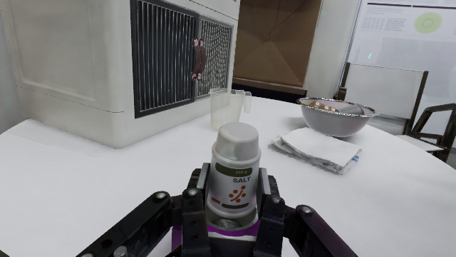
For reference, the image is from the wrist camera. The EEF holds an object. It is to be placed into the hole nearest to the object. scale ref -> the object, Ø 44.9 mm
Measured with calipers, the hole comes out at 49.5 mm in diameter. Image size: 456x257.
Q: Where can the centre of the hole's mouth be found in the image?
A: [228, 207]
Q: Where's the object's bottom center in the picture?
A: [230, 198]
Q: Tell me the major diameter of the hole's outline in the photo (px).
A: 56
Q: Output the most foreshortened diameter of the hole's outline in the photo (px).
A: 37
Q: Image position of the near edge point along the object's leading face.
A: [228, 218]
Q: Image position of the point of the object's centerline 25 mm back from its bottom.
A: [233, 175]
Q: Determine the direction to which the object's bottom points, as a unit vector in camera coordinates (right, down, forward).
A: [-0.08, 0.89, 0.45]
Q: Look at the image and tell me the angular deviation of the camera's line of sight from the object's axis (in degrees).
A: 46
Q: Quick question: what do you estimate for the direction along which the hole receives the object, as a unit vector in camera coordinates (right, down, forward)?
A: [-0.10, 0.94, 0.33]
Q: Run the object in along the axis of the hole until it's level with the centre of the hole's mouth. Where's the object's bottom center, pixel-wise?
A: [229, 207]
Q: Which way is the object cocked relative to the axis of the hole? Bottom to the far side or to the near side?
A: Far side
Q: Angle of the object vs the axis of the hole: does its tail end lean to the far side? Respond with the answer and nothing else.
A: No
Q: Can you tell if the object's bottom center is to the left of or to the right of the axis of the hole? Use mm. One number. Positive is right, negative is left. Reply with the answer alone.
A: 1.2
